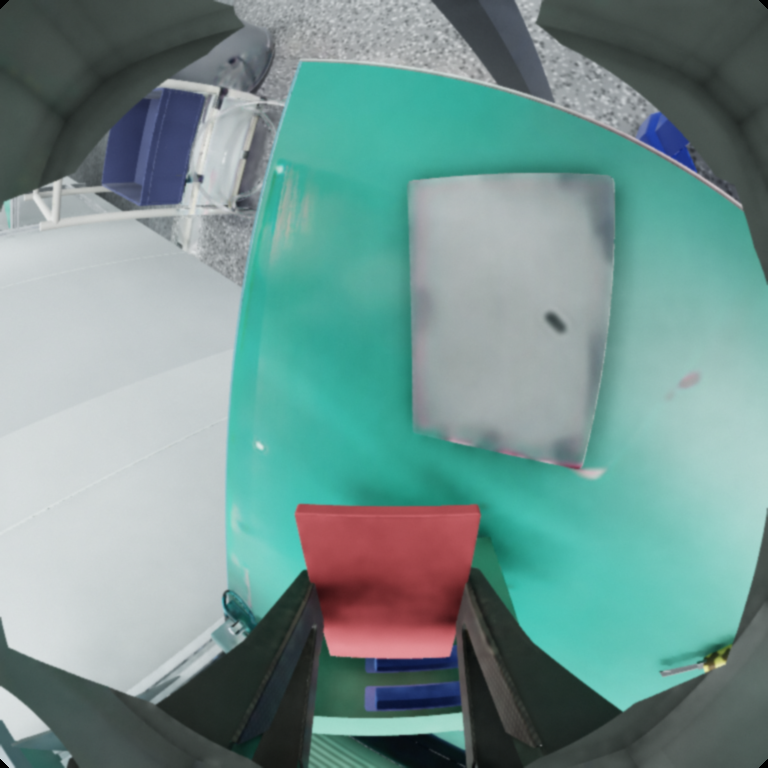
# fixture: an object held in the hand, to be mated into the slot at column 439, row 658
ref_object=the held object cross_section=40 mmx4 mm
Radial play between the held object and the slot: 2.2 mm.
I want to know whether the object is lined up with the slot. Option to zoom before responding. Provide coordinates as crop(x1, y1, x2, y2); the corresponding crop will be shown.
crop(190, 418, 540, 768)
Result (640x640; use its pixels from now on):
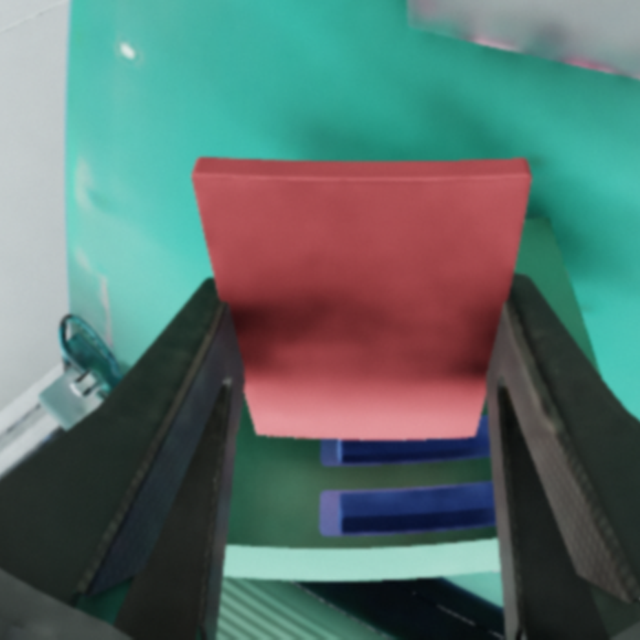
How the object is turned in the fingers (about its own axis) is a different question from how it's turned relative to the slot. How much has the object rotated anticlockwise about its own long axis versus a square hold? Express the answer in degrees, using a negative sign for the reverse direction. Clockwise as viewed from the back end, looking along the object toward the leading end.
-1
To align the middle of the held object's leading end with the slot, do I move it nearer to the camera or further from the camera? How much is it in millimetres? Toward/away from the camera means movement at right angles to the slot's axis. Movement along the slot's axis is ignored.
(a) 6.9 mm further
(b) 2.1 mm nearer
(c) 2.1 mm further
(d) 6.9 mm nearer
c
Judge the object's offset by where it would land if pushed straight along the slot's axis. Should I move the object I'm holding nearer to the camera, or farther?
I should move it farther.
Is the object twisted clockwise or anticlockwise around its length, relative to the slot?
clockwise
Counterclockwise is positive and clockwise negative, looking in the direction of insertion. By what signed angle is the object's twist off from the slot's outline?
-3°
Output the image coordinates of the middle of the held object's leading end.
(365, 431)
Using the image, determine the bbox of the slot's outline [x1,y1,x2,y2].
[337, 407, 573, 463]
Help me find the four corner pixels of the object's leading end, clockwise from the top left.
(258, 418), (474, 420), (475, 438), (255, 435)
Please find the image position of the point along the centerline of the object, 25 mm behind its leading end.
(364, 365)
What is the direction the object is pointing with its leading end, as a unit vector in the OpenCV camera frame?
[0.02, 0.93, 0.37]
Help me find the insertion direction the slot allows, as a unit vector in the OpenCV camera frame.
[0.02, 0.93, 0.37]
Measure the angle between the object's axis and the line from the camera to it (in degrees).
26
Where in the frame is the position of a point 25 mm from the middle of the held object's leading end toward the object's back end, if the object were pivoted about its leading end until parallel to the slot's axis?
(363, 364)
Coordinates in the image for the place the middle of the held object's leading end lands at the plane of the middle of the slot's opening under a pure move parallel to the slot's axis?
(366, 443)
